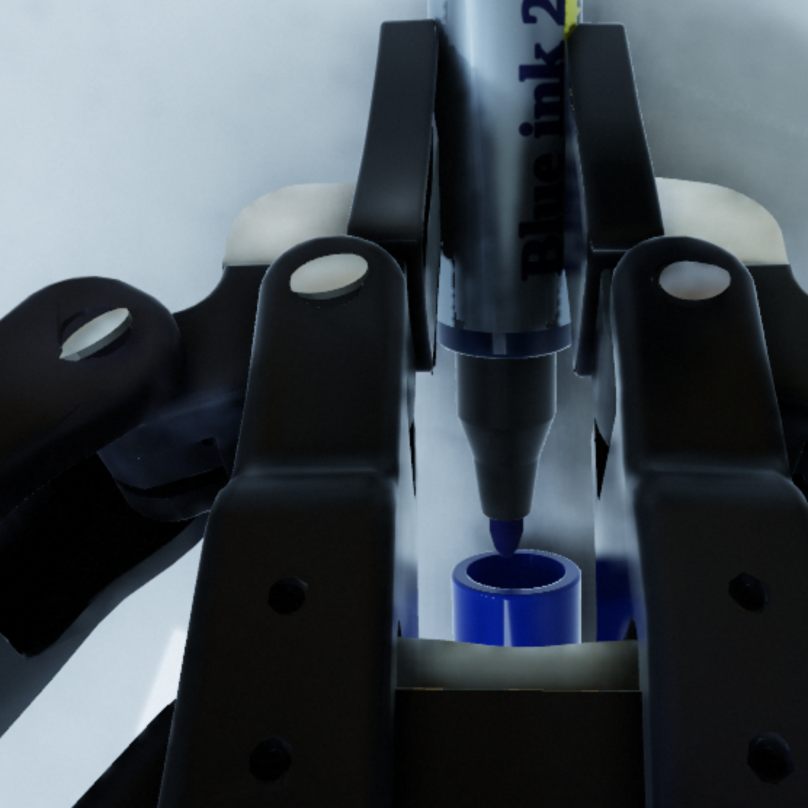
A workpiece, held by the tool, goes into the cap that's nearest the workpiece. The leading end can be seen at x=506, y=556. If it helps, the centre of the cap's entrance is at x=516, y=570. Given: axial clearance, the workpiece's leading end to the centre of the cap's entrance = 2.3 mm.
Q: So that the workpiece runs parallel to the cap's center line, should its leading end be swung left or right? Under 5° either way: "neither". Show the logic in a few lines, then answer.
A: Leading end at x=506, y=556
50 mm back along its center line: x=505, y=189
If it were straight, that would be at x=502, y=186
The difference has a component of 3.4 px right
At about 7.82 px/mm, that's 3.4 / 7.82 = 0.4 mm
Its rear end leans asin(0.4 / 50) = 0° that way
So: neither
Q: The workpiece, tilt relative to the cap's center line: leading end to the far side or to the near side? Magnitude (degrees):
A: Far side, 10°
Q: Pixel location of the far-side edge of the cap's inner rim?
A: x=515, y=553
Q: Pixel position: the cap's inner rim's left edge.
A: x=466, y=570
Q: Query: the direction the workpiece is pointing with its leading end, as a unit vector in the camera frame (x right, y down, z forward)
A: [0.01, 0.97, 0.23]
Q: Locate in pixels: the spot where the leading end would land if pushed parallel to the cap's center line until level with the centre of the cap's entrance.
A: x=506, y=573
